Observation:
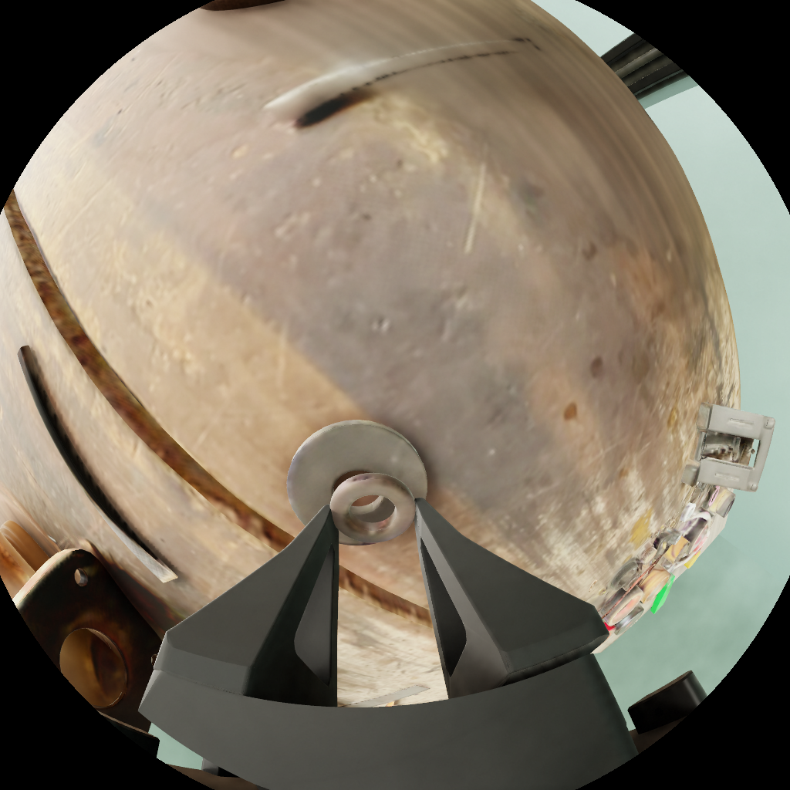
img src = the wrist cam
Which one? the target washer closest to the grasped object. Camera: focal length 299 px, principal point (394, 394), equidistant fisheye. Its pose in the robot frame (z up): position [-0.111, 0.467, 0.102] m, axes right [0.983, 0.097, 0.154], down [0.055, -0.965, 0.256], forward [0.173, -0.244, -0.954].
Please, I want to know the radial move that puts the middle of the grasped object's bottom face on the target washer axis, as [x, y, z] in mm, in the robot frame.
[-4.7, 0.4, 0.0]
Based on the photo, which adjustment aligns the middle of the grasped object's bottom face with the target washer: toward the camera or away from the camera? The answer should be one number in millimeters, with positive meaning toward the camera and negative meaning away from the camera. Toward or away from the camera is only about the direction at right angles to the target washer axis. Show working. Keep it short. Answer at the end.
Leading end at (372, 506), target washer at (358, 493)
Gap along the axis ≈ 7.6 mm
Pushed straight on, it lands at (370, 494)
Its miss has a component of 2.5 px away from the camera
Scale that way ≈ 2.17 px/mm
Offset = 2.5 / 2.17 = 1.2 mm
Answer: 1.2
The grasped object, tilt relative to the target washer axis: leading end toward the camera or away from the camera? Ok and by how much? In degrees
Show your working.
If it were straight, the grasped object would be seen about 36° from end-on
It's seen about 43° from end-on
Its tail end leans 43 - 36 = 7° away from the camera, so its leading end points toward the camera
Answer: 7 degrees toward
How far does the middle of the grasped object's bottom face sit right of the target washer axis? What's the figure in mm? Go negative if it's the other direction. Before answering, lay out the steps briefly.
Leading end at (372, 506), target washer at (358, 493)
Gap along the axis ≈ 7.6 mm
Pushed straight on, it lands at (370, 494)
Its miss has a component of 12.2 px right
Scale that way ≈ 2.65 px/mm
Offset = 12.2 / 2.65 = 4.6 mm
Answer: 4.6
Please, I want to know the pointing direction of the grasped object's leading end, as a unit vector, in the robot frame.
[0.05, 0.12, -0.99]
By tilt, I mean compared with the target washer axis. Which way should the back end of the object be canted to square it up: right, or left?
It should be canted right.
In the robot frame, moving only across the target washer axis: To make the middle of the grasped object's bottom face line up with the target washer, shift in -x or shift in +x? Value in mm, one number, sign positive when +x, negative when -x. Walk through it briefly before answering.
Move right ≈ -4.6 mm, along [0.99, 0.15, 0.00]
Move away from the camera ≈ -1.1 mm, along [0.15, -0.99, 0.00]
x: -4.6 × 0.99 + -1.1 × 0.15 = -4.7 mm
Answer: -4.7
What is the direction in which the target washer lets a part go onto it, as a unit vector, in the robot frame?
[0.00, 0.00, -1.00]
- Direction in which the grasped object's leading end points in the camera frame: [-0.09, -0.36, 0.93]
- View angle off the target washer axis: 34 degrees
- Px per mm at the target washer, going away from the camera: 2.2
